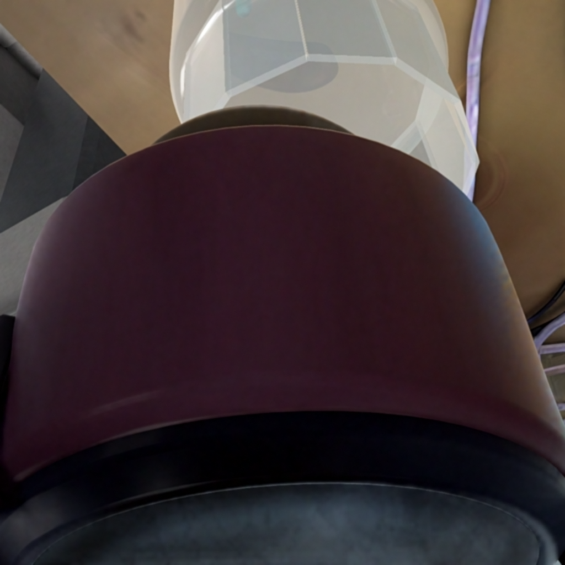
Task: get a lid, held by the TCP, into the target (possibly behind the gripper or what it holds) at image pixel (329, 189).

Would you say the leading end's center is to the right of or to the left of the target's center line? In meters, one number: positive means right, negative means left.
-0.014
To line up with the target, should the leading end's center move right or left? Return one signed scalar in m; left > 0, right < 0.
-0.014
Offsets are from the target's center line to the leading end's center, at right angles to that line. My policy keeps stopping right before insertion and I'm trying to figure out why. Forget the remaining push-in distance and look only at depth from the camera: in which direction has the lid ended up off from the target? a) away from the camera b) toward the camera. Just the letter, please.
b
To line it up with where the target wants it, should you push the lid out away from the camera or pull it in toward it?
Push out
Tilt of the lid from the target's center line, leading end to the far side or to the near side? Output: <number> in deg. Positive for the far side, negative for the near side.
0
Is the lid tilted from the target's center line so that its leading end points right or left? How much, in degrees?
right, 1°
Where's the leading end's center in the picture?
(258, 211)
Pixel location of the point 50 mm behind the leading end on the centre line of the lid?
(276, 472)
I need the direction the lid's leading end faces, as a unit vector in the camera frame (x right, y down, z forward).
[-0.07, -0.74, 0.67]
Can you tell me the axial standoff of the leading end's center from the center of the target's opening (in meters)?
0.017 m
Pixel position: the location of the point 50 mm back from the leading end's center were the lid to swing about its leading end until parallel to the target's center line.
(279, 470)
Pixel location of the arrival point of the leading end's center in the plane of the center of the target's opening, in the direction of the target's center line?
(254, 153)
